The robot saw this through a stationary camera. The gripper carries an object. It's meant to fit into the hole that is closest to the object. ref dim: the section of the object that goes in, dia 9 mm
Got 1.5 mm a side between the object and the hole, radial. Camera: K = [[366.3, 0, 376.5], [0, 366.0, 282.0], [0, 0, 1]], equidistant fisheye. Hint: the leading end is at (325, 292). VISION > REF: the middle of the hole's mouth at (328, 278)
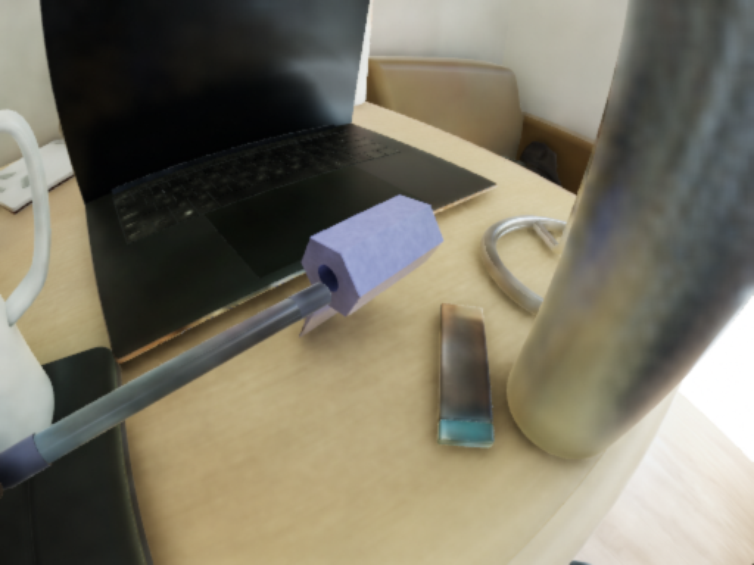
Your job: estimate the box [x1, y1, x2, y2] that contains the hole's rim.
[318, 264, 338, 291]

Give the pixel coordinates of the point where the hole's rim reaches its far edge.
(321, 282)

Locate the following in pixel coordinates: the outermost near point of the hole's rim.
(334, 274)

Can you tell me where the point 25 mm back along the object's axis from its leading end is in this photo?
(270, 321)

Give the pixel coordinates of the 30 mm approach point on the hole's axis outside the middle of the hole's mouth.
(265, 315)

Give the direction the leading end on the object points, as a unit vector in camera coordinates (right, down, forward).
[0.65, -0.38, 0.66]

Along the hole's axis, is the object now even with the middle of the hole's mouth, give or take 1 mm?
no

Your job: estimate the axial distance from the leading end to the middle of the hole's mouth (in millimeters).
7.0

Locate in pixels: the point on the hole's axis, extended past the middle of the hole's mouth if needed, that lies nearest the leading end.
(314, 286)

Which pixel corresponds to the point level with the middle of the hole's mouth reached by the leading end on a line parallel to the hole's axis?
(338, 283)

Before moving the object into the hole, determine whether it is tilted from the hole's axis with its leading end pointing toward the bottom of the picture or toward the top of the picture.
down

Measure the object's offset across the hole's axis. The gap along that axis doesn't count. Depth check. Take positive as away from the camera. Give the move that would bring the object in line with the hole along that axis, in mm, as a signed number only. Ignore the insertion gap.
+4.8

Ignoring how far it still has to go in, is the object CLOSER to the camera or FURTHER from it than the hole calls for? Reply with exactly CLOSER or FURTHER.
CLOSER

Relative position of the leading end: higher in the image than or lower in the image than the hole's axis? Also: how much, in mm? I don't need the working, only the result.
4.0 mm lower

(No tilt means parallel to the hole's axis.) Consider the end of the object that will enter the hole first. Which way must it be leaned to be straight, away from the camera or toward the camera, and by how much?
Toward the camera, 5°

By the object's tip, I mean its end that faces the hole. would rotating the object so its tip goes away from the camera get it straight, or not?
no
